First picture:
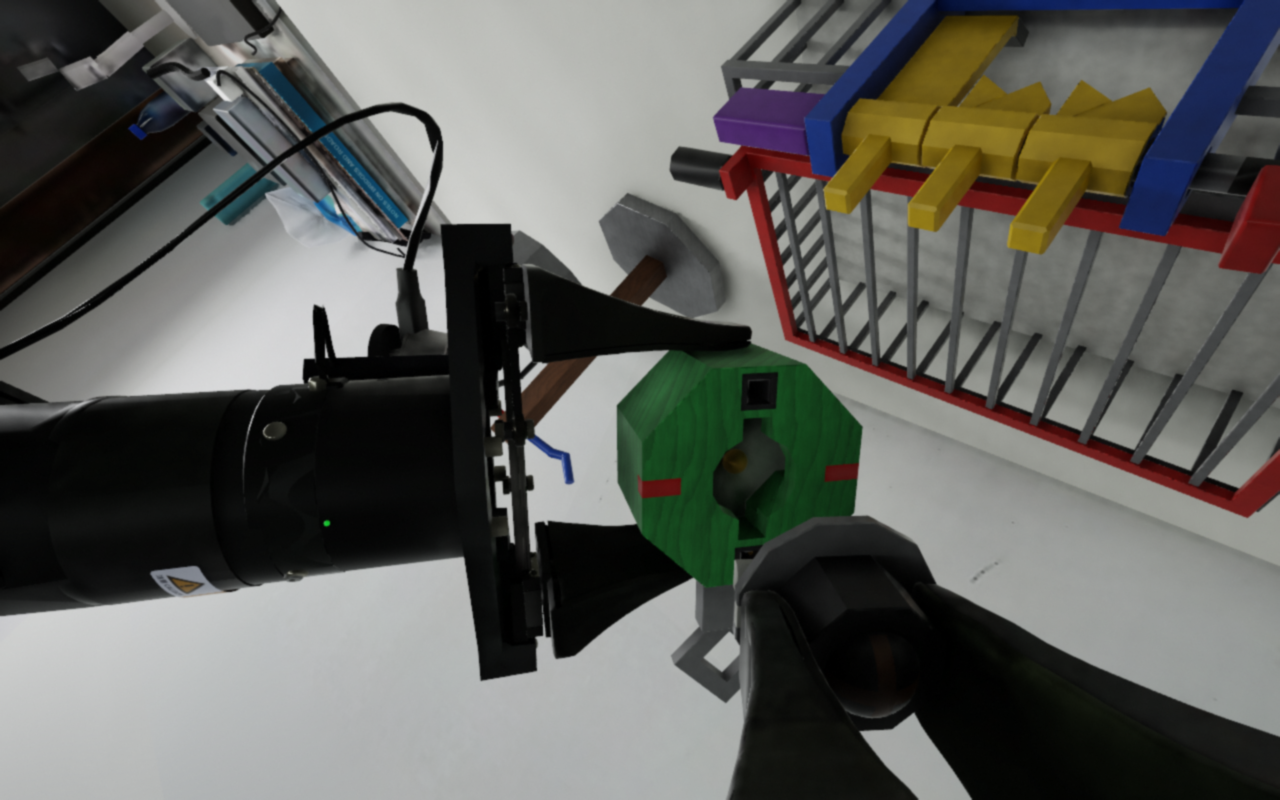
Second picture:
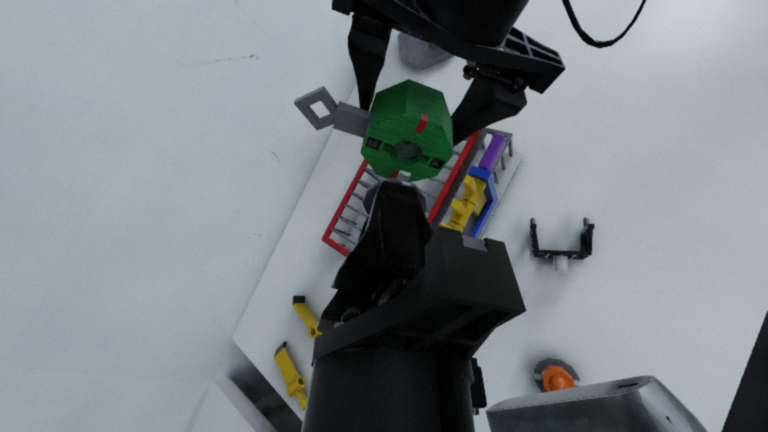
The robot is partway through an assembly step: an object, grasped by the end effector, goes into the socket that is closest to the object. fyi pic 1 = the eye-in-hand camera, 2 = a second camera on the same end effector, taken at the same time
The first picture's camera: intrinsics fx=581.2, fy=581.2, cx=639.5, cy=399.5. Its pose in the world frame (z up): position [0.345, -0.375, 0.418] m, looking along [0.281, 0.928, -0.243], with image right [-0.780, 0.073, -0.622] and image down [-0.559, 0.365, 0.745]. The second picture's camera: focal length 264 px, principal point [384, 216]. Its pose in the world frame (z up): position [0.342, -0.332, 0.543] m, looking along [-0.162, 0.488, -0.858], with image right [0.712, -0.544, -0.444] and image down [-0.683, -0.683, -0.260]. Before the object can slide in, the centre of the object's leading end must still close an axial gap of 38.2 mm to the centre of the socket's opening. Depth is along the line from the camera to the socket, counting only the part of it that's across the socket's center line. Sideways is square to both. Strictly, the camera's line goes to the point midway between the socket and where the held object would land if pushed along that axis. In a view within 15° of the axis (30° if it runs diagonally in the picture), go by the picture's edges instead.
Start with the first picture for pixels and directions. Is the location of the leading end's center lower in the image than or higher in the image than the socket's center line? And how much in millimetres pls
Lower, 5.8 mm
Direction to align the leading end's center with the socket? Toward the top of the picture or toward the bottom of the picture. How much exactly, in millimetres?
Up, 5.8 mm
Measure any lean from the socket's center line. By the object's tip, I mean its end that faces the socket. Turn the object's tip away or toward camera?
toward
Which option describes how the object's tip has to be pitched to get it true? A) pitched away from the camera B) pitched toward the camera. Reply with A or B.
B
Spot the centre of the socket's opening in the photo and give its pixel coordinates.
[754, 480]
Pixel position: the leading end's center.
[809, 567]
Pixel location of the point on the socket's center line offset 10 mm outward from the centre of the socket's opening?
[769, 494]
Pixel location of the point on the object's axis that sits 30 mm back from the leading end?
[866, 664]
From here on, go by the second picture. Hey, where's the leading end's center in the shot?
[396, 189]
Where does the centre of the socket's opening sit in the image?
[405, 153]
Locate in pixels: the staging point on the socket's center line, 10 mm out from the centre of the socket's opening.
[405, 163]
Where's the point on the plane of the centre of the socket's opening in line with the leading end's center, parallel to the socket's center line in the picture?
[400, 149]
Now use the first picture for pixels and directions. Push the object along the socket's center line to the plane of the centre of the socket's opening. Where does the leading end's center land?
[744, 499]
